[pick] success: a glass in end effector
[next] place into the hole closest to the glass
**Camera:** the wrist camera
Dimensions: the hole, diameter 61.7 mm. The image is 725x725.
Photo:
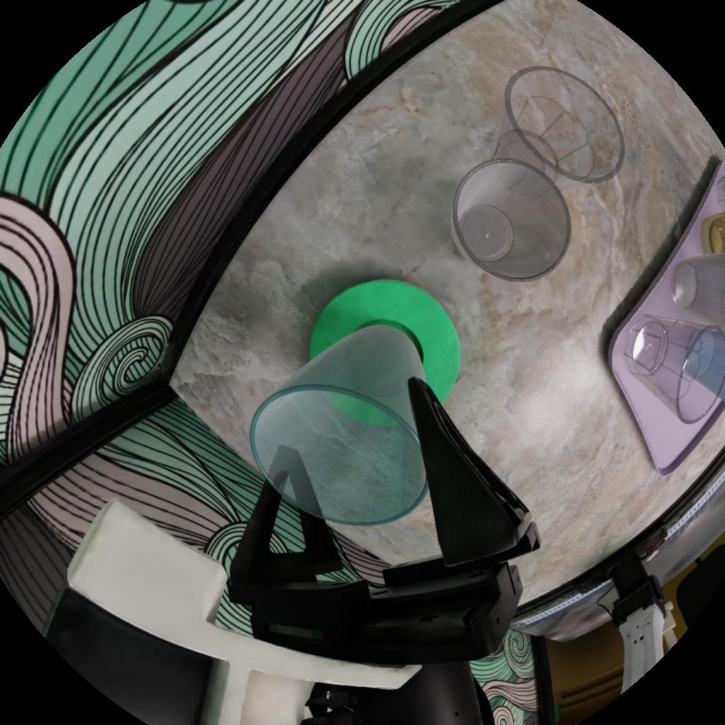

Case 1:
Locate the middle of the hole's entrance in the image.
(382, 359)
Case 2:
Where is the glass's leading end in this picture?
(381, 360)
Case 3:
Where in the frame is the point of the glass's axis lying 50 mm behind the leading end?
(367, 394)
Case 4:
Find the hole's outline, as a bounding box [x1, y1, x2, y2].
[343, 319, 423, 396]
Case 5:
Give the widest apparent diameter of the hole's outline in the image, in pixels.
81 px
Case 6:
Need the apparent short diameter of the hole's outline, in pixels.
77 px
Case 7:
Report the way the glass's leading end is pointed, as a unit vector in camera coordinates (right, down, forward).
[0.22, -0.40, 0.89]
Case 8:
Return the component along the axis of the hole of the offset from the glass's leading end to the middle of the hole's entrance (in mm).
3.3 mm
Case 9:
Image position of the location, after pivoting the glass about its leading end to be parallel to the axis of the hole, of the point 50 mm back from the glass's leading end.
(371, 386)
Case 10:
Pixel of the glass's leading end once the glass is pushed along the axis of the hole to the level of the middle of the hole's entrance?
(381, 359)
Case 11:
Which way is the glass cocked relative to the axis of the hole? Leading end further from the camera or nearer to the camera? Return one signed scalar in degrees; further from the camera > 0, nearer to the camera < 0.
-6.2
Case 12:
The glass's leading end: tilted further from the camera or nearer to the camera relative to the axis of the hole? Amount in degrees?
Nearer, 6.2°
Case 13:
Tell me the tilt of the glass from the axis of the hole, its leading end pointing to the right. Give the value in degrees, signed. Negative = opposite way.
0.6
